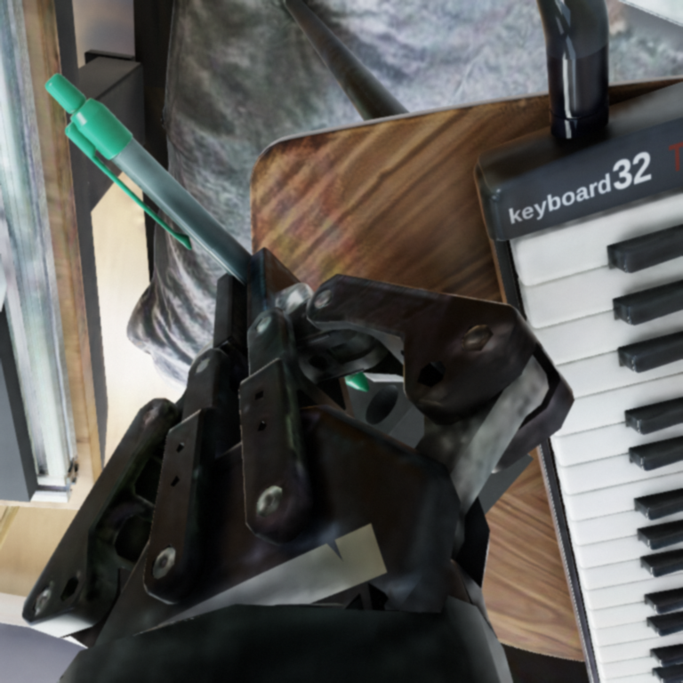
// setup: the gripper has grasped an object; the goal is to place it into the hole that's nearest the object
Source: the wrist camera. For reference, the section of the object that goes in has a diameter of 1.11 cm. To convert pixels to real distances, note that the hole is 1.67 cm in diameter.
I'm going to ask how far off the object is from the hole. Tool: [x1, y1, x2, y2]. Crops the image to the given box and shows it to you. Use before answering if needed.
[340, 360, 440, 460]
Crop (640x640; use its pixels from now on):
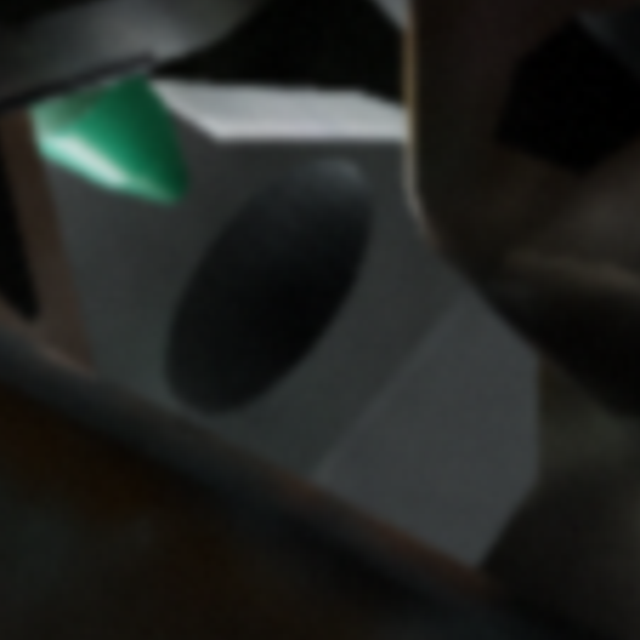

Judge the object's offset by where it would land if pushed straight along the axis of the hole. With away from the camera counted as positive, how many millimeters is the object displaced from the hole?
9.6 mm
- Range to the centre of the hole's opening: 22.3 cm
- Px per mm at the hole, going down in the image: 17.7

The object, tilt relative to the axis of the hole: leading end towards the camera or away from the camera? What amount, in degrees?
Away, 12 degrees

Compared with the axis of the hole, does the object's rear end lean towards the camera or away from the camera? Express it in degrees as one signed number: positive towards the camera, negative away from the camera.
12
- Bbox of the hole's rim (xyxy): [165, 160, 371, 414]
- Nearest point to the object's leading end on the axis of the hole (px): [226, 256]
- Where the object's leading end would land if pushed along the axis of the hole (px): [216, 218]
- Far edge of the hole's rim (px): [210, 244]
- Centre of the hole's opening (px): [266, 285]
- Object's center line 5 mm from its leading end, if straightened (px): [115, 144]
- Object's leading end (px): [177, 189]
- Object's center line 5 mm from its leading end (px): [129, 141]
